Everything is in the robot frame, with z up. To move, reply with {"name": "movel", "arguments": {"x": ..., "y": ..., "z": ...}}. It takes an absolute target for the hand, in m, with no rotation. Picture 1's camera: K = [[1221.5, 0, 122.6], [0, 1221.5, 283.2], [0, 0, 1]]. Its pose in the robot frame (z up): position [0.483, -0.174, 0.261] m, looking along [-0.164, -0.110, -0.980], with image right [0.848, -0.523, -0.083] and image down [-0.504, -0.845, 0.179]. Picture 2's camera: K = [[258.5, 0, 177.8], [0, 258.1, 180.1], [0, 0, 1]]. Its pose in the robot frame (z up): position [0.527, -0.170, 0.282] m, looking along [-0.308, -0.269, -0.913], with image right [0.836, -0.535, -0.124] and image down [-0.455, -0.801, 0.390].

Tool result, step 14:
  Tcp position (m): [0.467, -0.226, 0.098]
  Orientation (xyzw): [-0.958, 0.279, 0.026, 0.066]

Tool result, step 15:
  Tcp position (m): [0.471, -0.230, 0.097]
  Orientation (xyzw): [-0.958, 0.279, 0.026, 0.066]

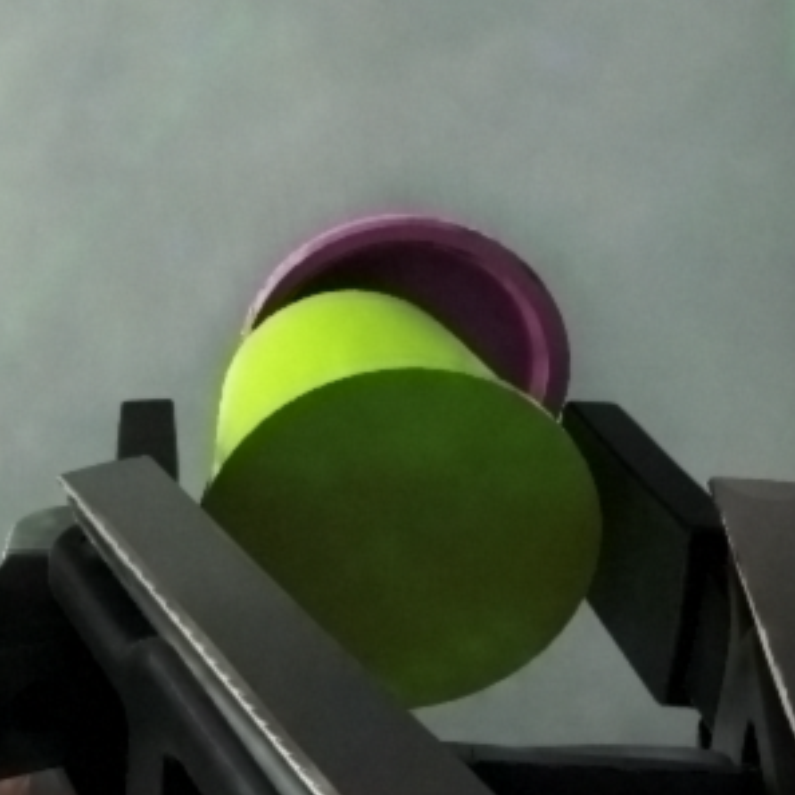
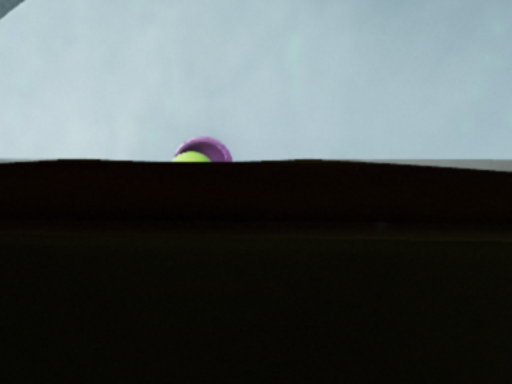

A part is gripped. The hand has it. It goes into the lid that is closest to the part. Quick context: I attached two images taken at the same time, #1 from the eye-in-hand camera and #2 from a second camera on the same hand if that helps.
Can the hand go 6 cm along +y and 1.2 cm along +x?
{"name": "movel", "arguments": {"x": 0.483, "y": -0.170, "z": 0.097}}
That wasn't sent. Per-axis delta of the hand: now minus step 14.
[0.004, -0.004, -0.001]
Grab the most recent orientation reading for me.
[-0.958, 0.279, 0.026, 0.066]
